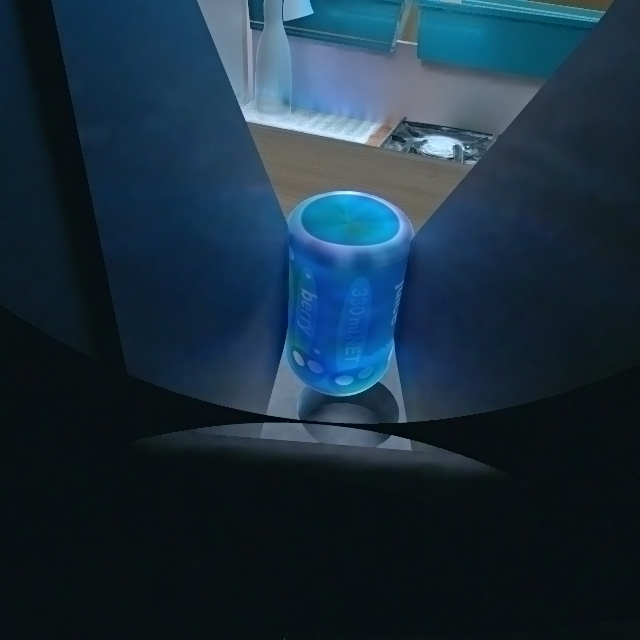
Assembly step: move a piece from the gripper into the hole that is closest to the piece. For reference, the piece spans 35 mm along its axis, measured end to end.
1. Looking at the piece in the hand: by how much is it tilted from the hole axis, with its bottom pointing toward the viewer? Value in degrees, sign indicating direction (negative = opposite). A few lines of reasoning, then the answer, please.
If it were straight, the piece would be seen about 48° from end-on
It's seen about 42° from end-on
Its top leans 48 - 42 = 6° toward the viewer, so its bottom points away from the viewer
Answer: -6

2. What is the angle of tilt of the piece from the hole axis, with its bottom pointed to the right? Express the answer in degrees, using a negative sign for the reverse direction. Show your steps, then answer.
Bottom at [337, 360]
30 mm back along its center line: [349, 243]
If it were straight, that would be at [349, 234]
The difference has a component of 1.3 px to the right
At about 5.73 px/mm, that's 1.3 / 5.73 = 0.2 mm
Its top leans asin(0.2 / 30) = 0° that way
Answer: 0
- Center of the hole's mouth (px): [348, 408]
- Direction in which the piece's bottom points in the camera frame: [-0.05, 0.72, 0.69]
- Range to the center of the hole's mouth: 12.8 cm
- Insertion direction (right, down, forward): [-0.05, 0.78, 0.62]
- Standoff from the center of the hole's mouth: 14.1 mm
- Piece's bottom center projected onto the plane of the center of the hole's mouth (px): [332, 406]
